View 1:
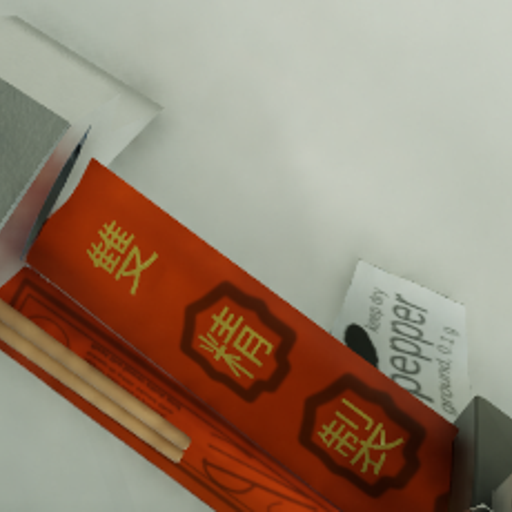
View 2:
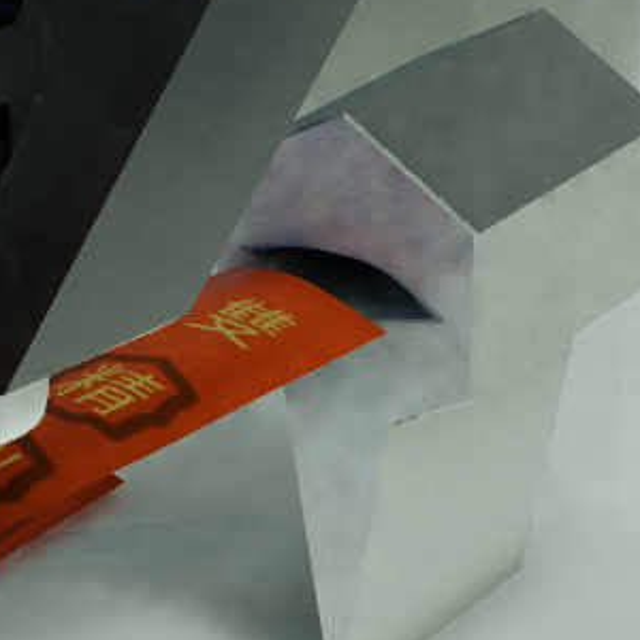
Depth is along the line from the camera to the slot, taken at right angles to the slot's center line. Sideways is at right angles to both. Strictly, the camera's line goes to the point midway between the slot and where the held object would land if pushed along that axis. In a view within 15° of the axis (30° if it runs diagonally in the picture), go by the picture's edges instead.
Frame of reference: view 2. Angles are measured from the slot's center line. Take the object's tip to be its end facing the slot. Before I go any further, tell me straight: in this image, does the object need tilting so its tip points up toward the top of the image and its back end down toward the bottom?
Yes
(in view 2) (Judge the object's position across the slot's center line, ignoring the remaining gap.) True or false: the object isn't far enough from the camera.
False
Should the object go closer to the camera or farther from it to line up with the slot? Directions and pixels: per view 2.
Closer
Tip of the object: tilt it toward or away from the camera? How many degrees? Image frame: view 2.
Away, 2°
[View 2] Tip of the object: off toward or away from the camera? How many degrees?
Toward, 2°
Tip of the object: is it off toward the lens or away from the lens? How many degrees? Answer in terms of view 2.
Toward the lens, 2°
